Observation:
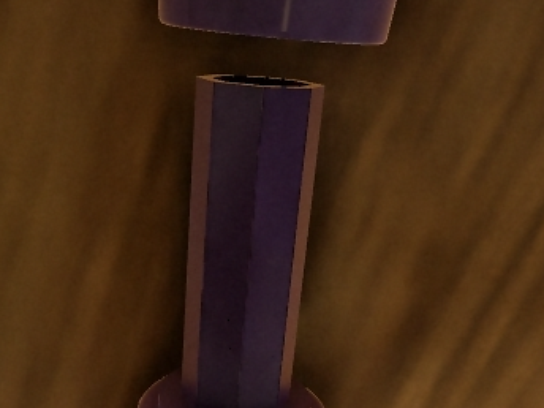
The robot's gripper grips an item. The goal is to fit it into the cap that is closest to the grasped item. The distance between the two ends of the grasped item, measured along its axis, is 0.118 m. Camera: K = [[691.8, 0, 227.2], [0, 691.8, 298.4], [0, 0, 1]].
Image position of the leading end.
(260,80)

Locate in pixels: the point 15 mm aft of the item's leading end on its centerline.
(244,280)

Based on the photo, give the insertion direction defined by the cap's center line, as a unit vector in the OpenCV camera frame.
[0.09, -0.92, -0.39]

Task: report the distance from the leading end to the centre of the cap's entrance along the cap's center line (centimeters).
0.32 cm

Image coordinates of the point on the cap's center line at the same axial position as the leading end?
(266,84)

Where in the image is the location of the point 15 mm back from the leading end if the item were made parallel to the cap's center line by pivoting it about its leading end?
(240,279)

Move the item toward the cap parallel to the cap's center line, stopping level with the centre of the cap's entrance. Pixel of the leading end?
(265,31)

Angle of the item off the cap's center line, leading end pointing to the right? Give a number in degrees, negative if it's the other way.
-1

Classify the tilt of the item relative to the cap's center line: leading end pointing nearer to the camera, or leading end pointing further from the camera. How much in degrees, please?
further, 1°

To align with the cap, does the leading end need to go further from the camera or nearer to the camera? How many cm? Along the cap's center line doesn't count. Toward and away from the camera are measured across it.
Unclear from this view: somewhere between 0.80 cm nearer and 0.60 cm further. A closer look or another angle would help.
